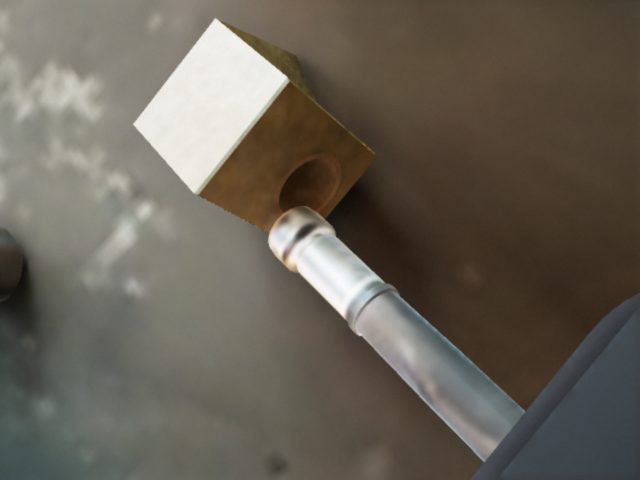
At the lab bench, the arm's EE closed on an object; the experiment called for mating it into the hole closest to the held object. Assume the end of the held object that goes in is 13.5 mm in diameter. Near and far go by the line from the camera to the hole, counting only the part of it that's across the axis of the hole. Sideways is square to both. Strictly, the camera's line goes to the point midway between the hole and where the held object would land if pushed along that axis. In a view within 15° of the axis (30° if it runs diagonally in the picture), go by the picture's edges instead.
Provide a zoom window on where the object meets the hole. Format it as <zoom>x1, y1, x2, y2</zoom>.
<zoom>190, 110, 500, 420</zoom>
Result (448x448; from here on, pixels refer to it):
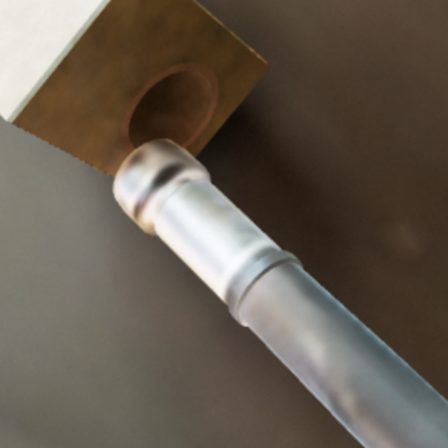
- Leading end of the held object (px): (143, 169)
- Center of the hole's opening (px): (171, 113)
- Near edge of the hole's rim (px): (148, 89)
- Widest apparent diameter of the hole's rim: 102 px
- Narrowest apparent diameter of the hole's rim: 63 px
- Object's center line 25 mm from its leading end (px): (242, 265)
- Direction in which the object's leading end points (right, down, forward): [-0.59, -0.56, 0.58]
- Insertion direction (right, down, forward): [-0.58, -0.58, 0.57]
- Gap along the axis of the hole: 1.3 mm
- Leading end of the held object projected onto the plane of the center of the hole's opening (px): (139, 165)
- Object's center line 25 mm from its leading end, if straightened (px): (239, 268)
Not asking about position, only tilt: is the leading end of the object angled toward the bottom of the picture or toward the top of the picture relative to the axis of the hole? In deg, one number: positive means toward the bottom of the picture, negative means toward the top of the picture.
1
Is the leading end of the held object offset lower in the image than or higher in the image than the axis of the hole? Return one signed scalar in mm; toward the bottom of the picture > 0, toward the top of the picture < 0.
9.2
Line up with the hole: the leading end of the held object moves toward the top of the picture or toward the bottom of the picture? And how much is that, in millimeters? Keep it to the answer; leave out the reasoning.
9.2 mm up
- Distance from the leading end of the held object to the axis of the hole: 9.8 mm
